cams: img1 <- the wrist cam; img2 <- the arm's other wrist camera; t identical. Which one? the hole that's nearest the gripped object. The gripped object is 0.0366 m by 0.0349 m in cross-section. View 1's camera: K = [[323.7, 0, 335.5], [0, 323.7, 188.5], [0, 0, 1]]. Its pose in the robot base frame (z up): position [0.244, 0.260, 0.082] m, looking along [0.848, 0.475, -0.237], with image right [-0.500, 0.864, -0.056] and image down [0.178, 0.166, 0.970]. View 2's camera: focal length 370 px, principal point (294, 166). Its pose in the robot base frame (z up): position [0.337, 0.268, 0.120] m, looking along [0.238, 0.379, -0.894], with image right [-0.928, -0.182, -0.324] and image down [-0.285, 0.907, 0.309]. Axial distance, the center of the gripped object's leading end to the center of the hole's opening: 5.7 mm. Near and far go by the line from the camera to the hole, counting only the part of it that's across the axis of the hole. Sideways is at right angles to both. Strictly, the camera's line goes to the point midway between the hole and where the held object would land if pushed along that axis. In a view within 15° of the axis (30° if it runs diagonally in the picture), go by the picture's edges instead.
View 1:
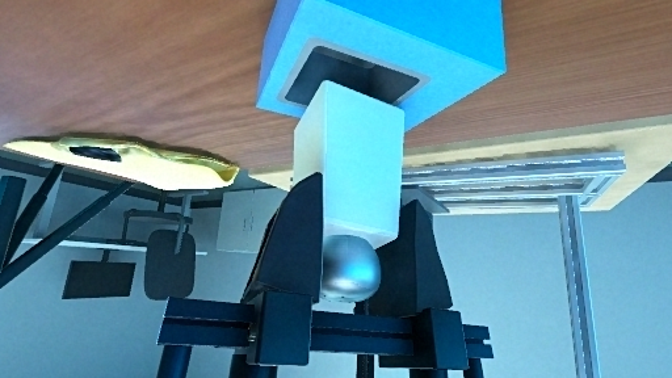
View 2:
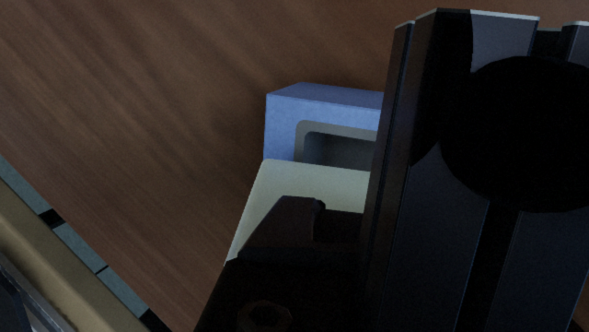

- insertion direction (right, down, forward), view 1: [0.06, -0.97, 0.24]
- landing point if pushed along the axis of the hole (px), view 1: (347, 108)
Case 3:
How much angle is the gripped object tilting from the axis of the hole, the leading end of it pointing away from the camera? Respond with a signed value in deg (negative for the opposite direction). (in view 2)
+10
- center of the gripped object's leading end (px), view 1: (346, 120)
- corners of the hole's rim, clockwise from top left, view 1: (315, 43), (422, 79), (368, 121), (283, 99)
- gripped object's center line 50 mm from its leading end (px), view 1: (342, 229)
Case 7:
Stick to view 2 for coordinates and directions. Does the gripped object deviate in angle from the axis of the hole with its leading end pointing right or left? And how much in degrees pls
left, 11°
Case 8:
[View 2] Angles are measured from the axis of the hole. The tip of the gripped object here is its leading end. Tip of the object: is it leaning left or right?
Left.
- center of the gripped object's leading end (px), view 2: (312, 220)
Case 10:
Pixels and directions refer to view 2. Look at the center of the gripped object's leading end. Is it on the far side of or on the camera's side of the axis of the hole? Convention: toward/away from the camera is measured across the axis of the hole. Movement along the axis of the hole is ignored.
far side
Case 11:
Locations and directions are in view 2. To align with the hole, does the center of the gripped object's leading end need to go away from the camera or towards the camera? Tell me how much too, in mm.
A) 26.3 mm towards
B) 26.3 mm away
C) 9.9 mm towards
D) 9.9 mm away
C
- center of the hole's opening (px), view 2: (359, 204)
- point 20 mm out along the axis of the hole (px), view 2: (346, 234)
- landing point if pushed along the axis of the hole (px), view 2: (317, 212)
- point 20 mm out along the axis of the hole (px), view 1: (345, 138)
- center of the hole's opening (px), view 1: (347, 90)
